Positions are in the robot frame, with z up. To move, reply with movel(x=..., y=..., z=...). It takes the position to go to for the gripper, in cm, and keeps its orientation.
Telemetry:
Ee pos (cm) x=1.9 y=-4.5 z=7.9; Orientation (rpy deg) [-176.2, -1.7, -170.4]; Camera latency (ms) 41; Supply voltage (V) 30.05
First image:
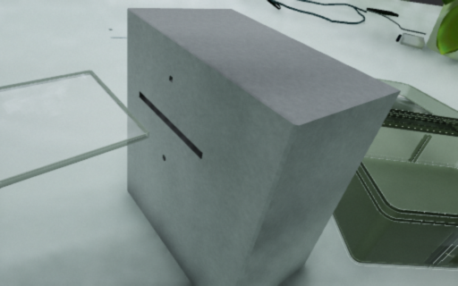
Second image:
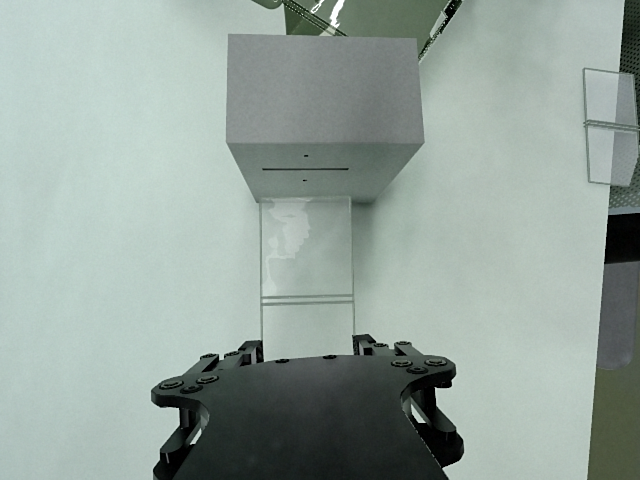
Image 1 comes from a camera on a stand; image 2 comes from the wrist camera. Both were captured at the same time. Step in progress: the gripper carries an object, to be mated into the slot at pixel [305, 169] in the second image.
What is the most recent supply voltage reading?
30.05 V
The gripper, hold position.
movel(x=1.9, y=-4.5, z=7.9)
